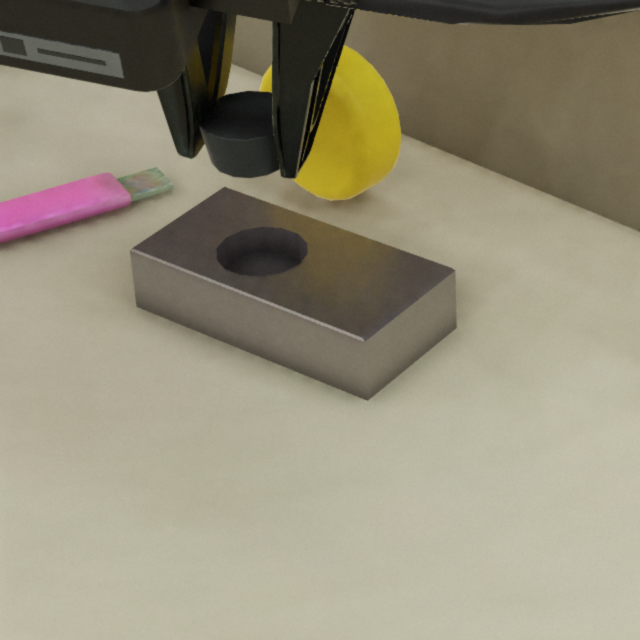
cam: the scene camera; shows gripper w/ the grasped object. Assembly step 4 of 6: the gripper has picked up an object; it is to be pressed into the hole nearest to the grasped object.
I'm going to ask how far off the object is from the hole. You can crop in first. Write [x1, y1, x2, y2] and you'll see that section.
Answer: [80, 80, 370, 370]
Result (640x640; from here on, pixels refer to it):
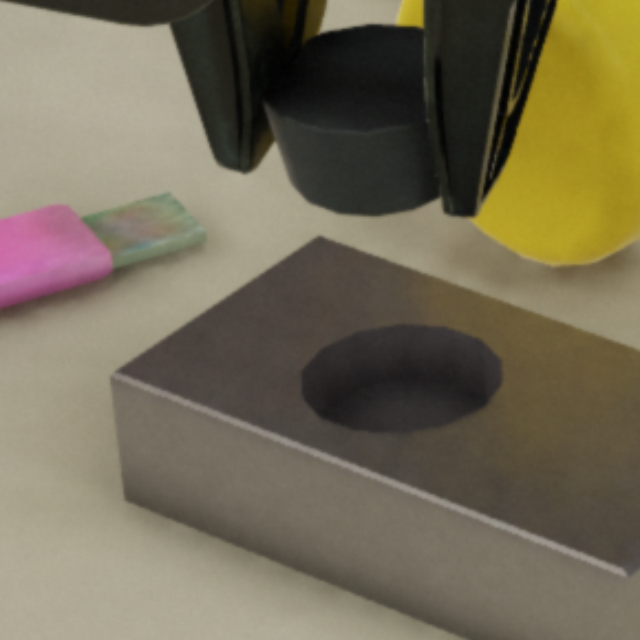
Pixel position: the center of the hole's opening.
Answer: (401, 377)
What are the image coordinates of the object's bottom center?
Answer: (378, 175)
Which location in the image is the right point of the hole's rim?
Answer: (504, 369)
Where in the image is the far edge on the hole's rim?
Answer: (396, 324)
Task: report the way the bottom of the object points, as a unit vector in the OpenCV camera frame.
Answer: [0.06, 0.82, 0.57]
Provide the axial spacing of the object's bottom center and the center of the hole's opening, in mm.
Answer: 22.2 mm
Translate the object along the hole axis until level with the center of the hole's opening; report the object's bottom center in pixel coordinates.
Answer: (392, 355)
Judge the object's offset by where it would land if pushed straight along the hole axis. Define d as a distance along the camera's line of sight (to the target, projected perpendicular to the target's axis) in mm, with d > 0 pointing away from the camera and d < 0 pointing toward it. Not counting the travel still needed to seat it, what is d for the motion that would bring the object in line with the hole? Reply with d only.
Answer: -4.7
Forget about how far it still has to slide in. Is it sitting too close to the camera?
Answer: No
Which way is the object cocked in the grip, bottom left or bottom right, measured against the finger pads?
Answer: Right
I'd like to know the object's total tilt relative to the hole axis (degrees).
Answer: 1°
